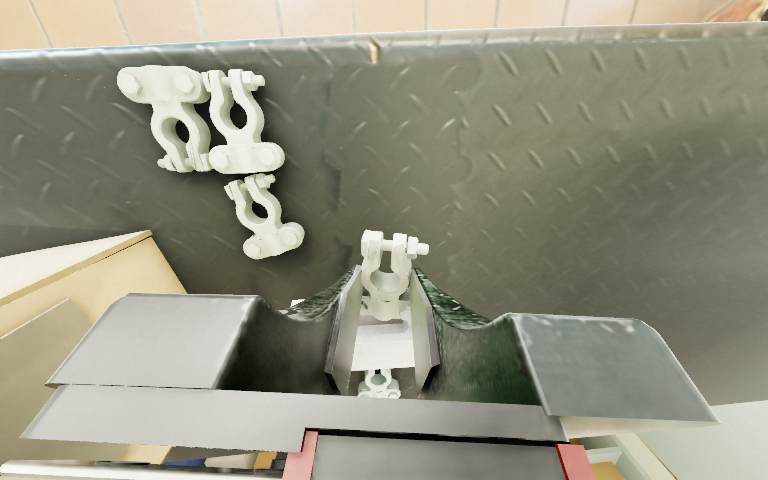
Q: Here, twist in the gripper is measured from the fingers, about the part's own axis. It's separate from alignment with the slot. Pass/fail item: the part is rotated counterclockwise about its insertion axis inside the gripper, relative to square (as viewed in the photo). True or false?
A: False
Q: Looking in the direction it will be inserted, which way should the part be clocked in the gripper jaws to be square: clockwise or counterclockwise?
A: Counterclockwise
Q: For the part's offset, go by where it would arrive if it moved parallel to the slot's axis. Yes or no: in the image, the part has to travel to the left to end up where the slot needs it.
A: Yes
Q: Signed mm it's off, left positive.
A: -7.4 mm
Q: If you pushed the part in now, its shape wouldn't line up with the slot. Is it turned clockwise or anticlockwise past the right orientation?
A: It's turned clockwise past it.
